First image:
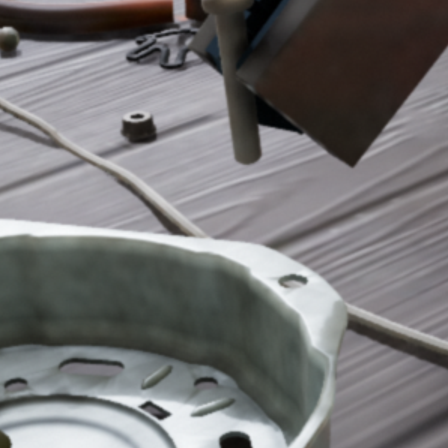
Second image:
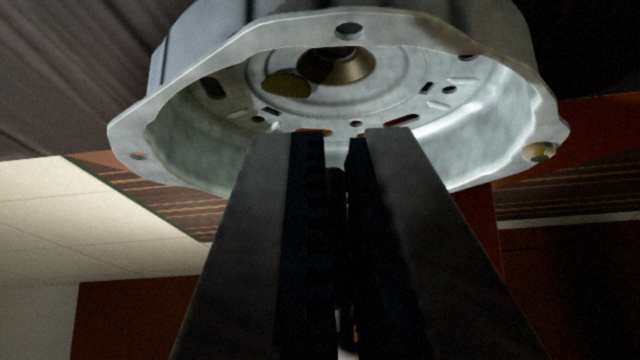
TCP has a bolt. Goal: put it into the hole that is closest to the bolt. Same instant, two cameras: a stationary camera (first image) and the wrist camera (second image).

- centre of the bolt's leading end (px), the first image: (248, 160)
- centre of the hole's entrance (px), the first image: (293, 281)
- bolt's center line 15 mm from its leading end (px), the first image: (236, 68)
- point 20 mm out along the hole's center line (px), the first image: (289, 164)
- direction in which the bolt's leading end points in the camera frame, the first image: [0.15, 0.84, 0.53]
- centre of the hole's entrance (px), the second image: (349, 31)
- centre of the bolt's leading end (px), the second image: (331, 169)
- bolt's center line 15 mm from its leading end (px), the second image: (336, 271)
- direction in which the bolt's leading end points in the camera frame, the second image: [-0.04, -0.96, 0.27]
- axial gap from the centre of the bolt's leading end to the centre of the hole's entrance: 21 mm
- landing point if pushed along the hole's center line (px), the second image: (327, 51)
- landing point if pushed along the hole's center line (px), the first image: (254, 281)
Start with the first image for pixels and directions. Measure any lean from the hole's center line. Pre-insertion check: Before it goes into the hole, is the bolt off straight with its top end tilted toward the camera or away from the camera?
Its top end is tilted 4° toward the camera.
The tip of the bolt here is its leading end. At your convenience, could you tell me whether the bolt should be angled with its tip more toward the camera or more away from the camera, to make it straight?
Toward
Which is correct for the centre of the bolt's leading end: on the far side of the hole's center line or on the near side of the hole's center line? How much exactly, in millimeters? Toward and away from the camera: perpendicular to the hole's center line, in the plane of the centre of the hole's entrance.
far side, 1 mm
